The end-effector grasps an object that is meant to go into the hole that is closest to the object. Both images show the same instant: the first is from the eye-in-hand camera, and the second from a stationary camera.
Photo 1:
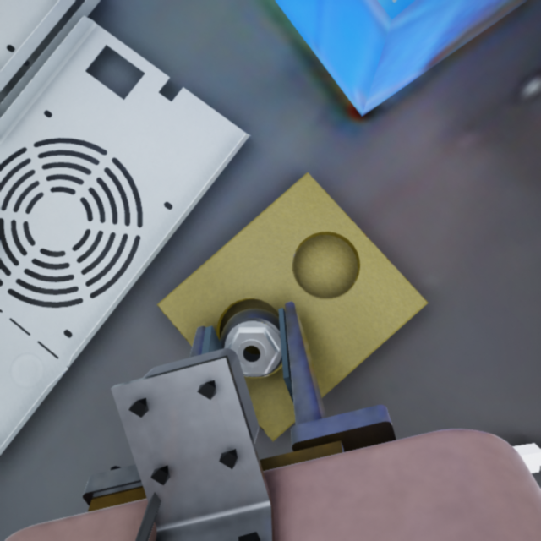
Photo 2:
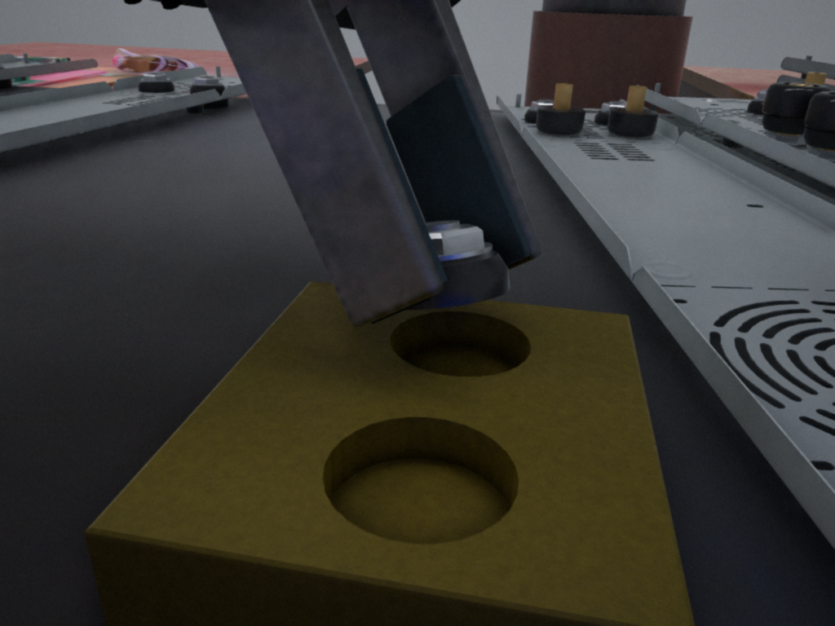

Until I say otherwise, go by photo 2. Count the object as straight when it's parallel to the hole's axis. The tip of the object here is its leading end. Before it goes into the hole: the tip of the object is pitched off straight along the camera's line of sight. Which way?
Toward the lens
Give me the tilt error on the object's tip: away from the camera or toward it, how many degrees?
Toward the camera, 13°
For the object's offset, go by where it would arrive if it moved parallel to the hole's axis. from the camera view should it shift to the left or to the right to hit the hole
to the right
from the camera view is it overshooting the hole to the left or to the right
to the left
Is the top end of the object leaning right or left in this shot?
Left.
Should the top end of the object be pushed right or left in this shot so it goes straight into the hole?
Right.
